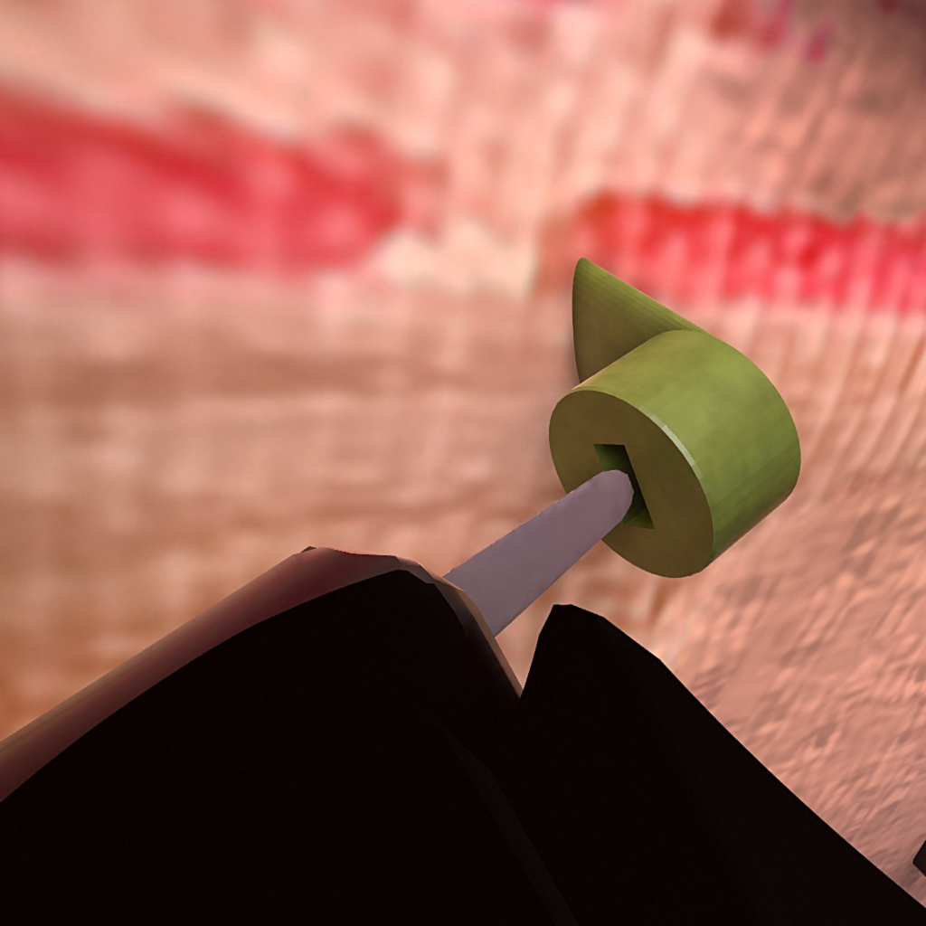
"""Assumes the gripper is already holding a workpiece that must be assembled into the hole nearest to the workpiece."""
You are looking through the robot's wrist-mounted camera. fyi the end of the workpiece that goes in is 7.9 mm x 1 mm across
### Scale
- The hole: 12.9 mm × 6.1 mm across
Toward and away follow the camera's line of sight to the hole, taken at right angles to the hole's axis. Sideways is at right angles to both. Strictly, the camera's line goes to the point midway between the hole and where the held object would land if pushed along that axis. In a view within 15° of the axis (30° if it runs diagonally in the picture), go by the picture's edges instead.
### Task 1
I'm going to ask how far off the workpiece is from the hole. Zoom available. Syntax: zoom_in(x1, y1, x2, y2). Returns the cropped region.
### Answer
zoom_in(420, 350, 740, 670)
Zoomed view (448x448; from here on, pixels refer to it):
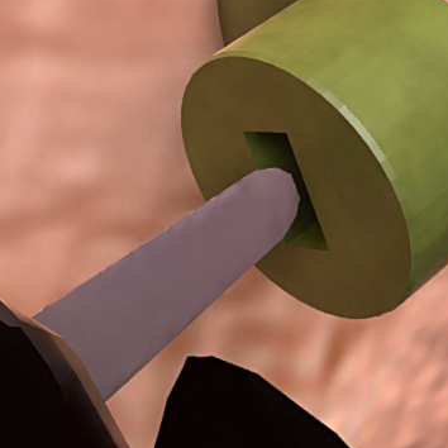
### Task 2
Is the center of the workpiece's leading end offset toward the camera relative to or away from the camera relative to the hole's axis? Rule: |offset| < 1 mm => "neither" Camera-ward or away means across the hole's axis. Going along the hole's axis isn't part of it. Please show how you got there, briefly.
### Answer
Leading end at [296, 183], hole at [286, 191]
Gap along the axis ≈ 2.1 mm
Pushed straight in, it lands at [312, 171]
Its miss has a component of 32.7 px toward the camera
Scale that way ≈ 6.13 px/mm
Offset = 32.7 / 6.13 = 5.3 mm
Answer: Toward
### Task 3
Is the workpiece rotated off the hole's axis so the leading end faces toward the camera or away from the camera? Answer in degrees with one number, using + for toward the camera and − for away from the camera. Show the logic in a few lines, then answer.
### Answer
If it were straight, the workpiece would be seen about 57° from end-on
It's seen about 63° from end-on
Its back end leans 63 - 57 = 6° away from the camera, so its leading end points toward the camera
Answer: +6
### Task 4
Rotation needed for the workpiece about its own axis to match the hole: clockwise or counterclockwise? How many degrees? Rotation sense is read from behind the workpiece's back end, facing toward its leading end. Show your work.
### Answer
Across its leading end, its midline runs from [284, 159] to [307, 207]
Matched to the hole, that would run from [286, 159] to [305, 207]
So it's rolled about 6° counterclockwise
Answer: Clockwise, 6°
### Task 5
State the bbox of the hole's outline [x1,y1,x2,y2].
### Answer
[241, 128, 331, 255]
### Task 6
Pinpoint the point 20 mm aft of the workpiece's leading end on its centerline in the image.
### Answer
[119, 313]
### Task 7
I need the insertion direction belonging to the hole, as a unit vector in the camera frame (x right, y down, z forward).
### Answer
[0.77, -0.49, 0.41]
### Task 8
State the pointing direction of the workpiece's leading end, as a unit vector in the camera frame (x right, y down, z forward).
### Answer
[0.79, -0.52, 0.32]
